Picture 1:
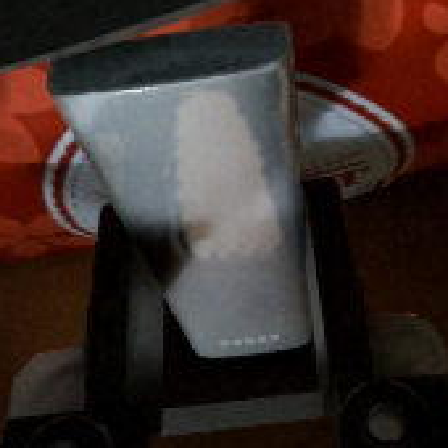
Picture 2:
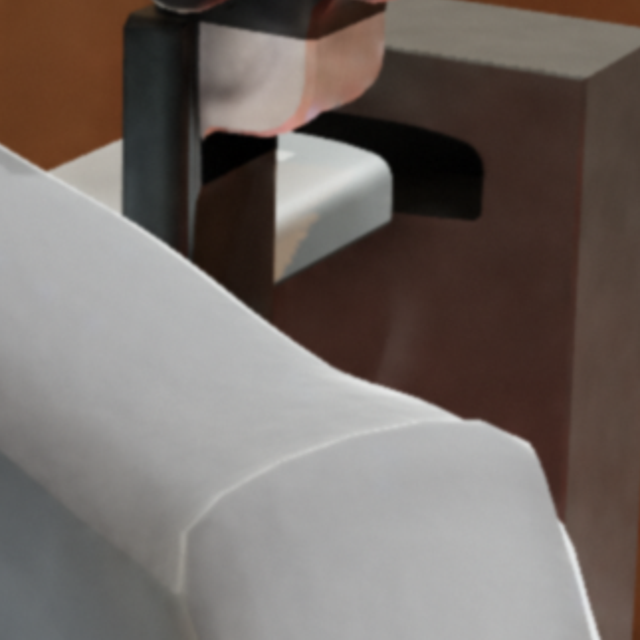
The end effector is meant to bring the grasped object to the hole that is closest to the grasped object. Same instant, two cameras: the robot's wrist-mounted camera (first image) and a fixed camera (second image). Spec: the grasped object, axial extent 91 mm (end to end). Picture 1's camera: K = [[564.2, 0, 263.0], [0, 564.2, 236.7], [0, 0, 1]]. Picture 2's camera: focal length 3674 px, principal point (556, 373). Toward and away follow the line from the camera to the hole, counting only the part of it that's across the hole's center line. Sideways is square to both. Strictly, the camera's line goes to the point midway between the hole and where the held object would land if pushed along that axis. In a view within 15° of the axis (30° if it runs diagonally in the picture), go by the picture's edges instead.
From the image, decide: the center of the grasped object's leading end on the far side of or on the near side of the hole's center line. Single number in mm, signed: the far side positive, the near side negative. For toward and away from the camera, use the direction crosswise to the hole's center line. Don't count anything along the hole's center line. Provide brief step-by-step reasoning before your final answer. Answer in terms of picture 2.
Picture 2: leading end at (272, 169), hole at (357, 161)
Picture 1: leading end at (252, 336), hole at (236, 351)
Let g be the gap along the axis, d the offset away from picture 2's camera, and s the offset downward in picture 2
s ≈ -3.8 mm
In picture 2 it looks 8.9 mm out along the axis: 0.5 g + 0.86 d + 0.01 s = 8.9
In picture 1 it looks 5.3 mm across the axis (right is positive): 0.96 d - 0.28 s = 5.3
Solving: g = 10.3 mm, d = 4.4 mm
Answer: 4.4
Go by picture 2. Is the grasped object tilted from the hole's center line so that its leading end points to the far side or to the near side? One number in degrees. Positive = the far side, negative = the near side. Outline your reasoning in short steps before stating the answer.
If it were straight, the grasped object would be seen about 31° from end-on
It's seen about 32° from end-on
Its tail end leans 32 - 31 = 1° to the far side, so its leading end points to the near side
Answer: -1
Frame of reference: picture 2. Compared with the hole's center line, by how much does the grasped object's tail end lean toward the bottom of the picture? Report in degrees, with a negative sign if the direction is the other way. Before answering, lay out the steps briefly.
Leading end at (272, 169)
10 mm back along its center line: (230, 190)
If it were straight, that would be at (231, 191)
The difference has a component of 1.6 px toward the top of the picture
At about 9.04 px/mm, that's 1.6 / 9.04 = 0.2 mm
Its tail end leans asin(0.2 / 10) = 1° that way, so its leading end points toward the bottom of the picture
Answer: -1
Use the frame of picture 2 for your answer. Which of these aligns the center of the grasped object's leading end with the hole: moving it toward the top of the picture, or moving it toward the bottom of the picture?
Down
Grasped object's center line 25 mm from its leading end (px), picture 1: (240, 294)
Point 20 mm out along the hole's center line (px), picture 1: (224, 321)
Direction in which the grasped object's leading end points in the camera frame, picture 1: [0.10, 0.53, 0.84]
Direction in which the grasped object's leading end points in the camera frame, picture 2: [0.40, -0.28, 0.87]
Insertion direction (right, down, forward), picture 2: [0.39, -0.29, 0.87]
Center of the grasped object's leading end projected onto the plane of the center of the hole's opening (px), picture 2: (313, 148)
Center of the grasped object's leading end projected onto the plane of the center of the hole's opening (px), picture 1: (257, 351)
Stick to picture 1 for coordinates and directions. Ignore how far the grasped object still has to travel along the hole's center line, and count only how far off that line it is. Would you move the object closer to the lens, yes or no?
No
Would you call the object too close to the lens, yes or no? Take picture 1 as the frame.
Yes
